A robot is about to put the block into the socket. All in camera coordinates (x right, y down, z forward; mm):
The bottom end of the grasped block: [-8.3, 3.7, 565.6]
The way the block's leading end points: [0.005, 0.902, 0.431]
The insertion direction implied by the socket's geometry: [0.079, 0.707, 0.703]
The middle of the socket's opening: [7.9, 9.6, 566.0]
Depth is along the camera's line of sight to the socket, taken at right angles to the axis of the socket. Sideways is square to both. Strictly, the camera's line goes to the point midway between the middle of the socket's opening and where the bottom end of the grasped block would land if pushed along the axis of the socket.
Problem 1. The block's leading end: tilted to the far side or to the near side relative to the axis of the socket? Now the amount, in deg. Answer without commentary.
19.0 deg to the near side

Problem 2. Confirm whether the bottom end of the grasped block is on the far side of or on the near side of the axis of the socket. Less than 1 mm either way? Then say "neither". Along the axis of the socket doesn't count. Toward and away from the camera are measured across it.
Far side

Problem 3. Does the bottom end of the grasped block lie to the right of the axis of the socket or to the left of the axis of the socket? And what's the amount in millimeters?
15 mm left

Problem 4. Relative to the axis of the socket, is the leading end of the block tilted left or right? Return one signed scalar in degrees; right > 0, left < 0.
-5.5
